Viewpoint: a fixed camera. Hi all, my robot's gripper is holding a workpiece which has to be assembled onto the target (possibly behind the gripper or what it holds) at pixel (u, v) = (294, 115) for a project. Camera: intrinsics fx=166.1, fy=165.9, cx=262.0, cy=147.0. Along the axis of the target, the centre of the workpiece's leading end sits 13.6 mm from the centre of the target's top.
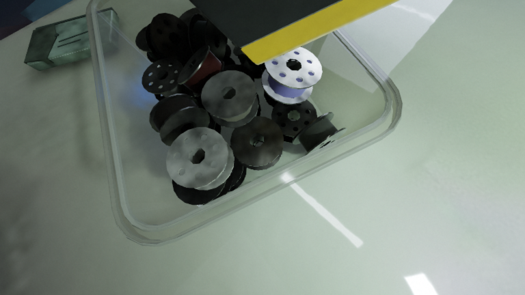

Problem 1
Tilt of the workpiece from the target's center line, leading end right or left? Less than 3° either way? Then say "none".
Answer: left
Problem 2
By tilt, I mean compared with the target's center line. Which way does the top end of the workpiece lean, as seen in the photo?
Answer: Right
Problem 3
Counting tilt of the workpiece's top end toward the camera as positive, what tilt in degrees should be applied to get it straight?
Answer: 6°
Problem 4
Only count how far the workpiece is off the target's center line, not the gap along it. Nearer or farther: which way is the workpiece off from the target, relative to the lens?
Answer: Farther
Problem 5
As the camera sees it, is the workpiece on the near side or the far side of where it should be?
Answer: the far side
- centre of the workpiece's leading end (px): [287, 83]
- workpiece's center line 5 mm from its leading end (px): [290, 73]
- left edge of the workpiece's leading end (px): [261, 76]
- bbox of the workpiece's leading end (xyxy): [261, 64, 311, 104]
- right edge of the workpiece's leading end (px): [312, 89]
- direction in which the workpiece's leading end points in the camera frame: [-0.14, 0.39, 0.91]
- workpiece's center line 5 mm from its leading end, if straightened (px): [287, 73]
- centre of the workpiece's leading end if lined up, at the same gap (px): [297, 97]
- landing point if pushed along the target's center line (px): [285, 102]
